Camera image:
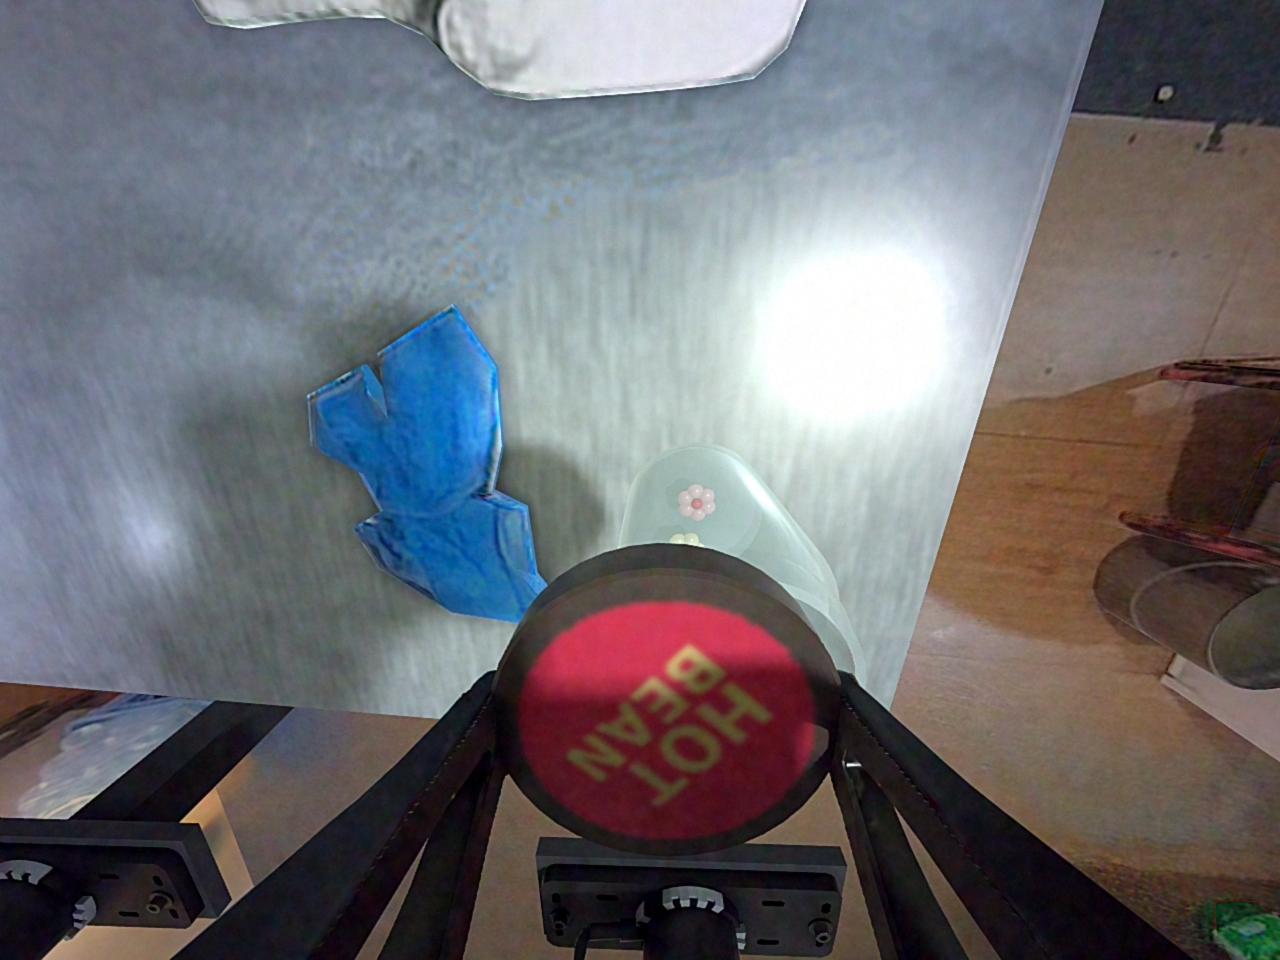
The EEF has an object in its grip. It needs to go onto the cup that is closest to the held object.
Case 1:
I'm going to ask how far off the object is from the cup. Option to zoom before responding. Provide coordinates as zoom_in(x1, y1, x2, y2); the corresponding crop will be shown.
zoom_in(370, 360, 970, 960)
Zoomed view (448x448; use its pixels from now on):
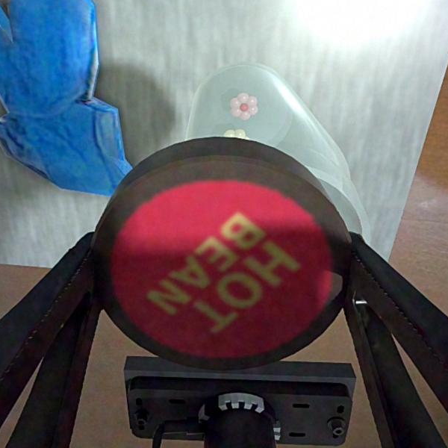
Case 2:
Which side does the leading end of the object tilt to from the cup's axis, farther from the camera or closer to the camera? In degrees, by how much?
Farther, 1.2 degrees
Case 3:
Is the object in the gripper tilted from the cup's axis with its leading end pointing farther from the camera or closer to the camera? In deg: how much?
Farther, 1.2 degrees
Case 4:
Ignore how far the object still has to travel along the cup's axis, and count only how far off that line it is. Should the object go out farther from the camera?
Yes
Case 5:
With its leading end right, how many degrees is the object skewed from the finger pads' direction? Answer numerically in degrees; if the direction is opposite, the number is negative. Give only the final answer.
0.3
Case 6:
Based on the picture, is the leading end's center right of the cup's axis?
No
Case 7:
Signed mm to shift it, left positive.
-17.3 mm
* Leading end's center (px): (219, 245)
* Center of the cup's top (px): (275, 245)
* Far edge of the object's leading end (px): (233, 333)
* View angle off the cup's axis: 43.8 degrees
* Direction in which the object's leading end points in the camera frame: [0.03, -0.28, 0.96]
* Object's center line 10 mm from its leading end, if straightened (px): (219, 272)
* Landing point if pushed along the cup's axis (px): (218, 230)
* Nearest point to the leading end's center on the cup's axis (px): (278, 260)
